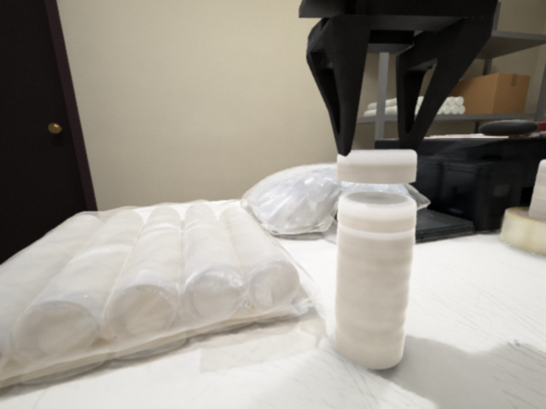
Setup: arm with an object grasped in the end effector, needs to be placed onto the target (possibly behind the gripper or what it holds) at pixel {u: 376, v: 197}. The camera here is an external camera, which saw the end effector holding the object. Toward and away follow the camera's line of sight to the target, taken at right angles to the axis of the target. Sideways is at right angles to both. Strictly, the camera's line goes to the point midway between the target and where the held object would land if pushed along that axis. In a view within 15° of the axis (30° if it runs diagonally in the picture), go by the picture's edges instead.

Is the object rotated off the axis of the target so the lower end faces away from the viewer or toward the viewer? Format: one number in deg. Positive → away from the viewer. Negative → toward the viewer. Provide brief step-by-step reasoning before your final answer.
If it were straight, the object would be seen about 81° from end-on
It's seen about 84° from end-on
Its back end leans 84 - 81 = 3° away from the viewer, so its lower end points toward the viewer
=> -3
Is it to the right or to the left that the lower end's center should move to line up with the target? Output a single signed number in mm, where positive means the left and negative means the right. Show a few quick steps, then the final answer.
Lower end at (373, 179), target at (376, 197)
Gap along the axis ≈ 12.3 mm
Pushed straight on, it lands at (372, 195)
Its miss has a component of 3.4 px to the left
Scale that way ≈ 1.47 px/mm
Offset = 3.4 / 1.47 = 2.3 mm
=> -2.3
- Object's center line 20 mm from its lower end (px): (375, 151)
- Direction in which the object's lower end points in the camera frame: [0.01, 0.98, 0.20]
